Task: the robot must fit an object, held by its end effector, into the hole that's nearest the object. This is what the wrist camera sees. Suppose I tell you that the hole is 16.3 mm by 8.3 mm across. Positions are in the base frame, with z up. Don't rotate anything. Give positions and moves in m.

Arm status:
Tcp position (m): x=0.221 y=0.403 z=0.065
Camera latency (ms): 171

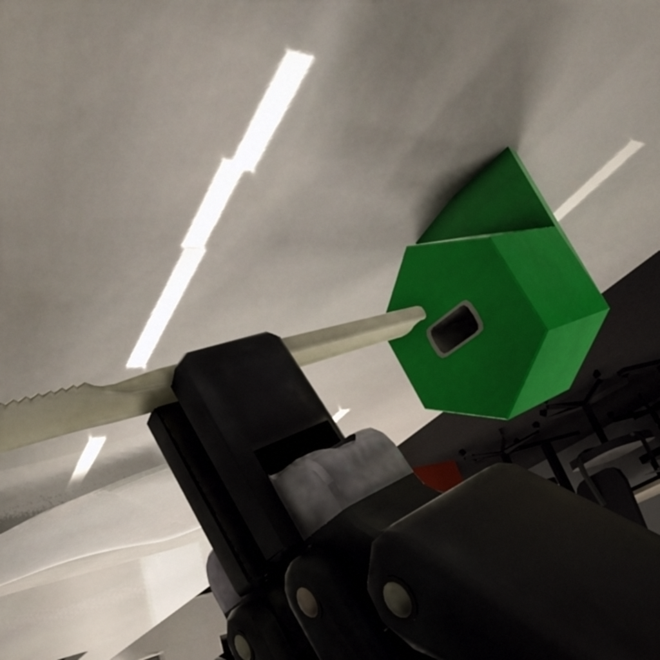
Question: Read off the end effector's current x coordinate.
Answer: 0.221 m
